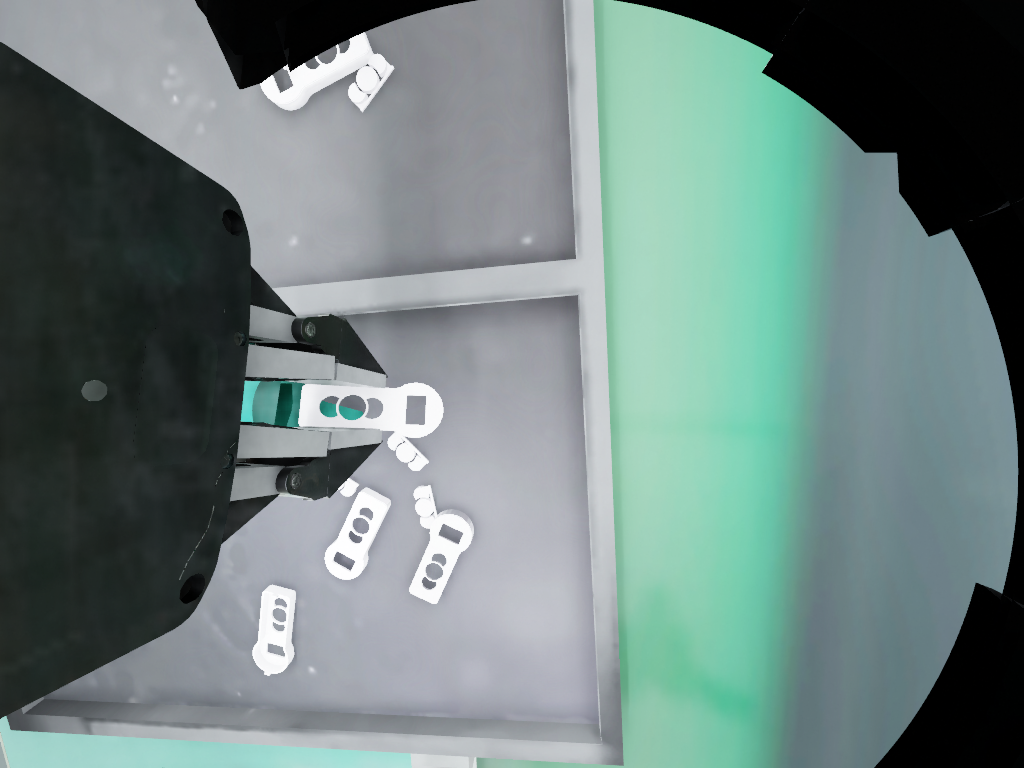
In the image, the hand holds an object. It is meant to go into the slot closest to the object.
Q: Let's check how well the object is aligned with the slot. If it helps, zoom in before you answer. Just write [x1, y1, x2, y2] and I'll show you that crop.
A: [240, 290, 490, 540]
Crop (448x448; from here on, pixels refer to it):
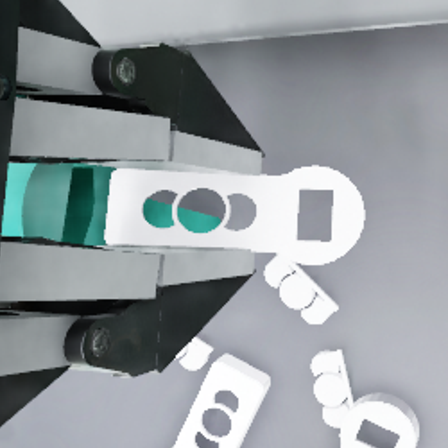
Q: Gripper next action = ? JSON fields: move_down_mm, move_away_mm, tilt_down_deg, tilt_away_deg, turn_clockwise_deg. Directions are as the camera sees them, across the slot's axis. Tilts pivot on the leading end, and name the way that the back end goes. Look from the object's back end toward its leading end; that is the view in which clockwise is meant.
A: {"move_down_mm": 0.3, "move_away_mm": -6.2, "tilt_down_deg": 1, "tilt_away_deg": -22, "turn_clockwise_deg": 0}
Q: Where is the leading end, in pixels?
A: (111, 208)
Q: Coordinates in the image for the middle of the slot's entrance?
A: (80, 207)
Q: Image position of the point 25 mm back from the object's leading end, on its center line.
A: (225, 212)
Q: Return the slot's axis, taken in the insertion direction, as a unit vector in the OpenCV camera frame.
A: [-0.99, -0.04, 0.12]
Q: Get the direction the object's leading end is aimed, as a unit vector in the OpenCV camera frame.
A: [-0.96, -0.06, -0.26]
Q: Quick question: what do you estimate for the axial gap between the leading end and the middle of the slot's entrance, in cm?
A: 0.32
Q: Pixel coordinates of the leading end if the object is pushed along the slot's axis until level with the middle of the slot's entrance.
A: (99, 207)
